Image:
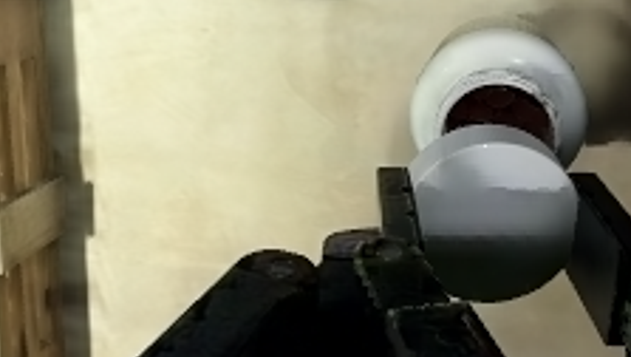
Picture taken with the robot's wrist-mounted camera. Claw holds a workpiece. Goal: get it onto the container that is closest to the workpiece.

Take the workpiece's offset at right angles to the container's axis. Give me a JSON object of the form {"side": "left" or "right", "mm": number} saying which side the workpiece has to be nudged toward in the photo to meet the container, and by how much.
{"side": "right", "mm": 3.5}
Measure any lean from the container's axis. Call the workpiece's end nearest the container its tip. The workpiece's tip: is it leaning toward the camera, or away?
toward
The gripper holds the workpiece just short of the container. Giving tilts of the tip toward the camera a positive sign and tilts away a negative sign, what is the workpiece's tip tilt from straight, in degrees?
+7°
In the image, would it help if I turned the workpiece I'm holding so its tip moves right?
Yes
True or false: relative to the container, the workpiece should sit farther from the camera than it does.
False
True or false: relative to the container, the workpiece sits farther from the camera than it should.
True
